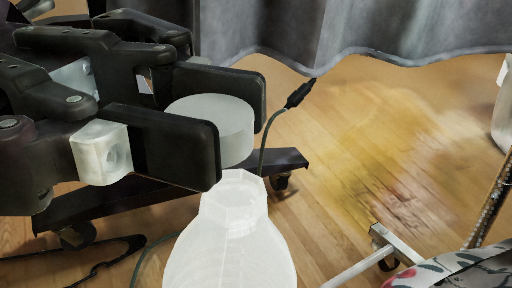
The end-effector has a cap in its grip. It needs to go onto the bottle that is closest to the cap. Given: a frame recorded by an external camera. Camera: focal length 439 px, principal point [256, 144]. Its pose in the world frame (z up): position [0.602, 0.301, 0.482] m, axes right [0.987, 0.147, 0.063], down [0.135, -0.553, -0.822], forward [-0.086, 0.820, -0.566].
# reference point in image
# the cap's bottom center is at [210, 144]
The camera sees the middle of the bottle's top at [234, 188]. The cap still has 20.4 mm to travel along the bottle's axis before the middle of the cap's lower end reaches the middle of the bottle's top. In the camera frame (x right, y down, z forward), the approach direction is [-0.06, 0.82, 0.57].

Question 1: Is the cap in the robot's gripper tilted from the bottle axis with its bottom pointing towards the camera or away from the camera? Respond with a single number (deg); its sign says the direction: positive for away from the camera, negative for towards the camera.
-1.4
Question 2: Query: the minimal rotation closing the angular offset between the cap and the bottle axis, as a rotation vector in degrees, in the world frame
[1, 2, 0]
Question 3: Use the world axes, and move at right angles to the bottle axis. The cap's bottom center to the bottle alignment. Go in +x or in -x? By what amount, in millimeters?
+x, 8.6 mm
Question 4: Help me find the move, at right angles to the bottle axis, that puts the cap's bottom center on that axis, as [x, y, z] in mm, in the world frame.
[8.6, 2.9, 0.0]
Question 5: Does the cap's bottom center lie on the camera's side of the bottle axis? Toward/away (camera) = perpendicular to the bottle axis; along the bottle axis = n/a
Yes
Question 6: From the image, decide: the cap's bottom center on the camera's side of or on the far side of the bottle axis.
Camera's side
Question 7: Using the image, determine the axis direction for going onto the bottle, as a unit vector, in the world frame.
[0.00, 0.00, -1.00]
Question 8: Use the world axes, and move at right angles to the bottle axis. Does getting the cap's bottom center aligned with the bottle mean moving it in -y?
No
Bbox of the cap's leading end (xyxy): [166, 122, 253, 169]
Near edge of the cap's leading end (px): [208, 170]
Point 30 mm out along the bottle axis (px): [237, 119]
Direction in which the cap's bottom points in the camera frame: [-0.03, 0.84, 0.55]
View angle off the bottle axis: 49.6 degrees
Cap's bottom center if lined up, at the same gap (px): [236, 143]
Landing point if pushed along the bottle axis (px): [210, 189]
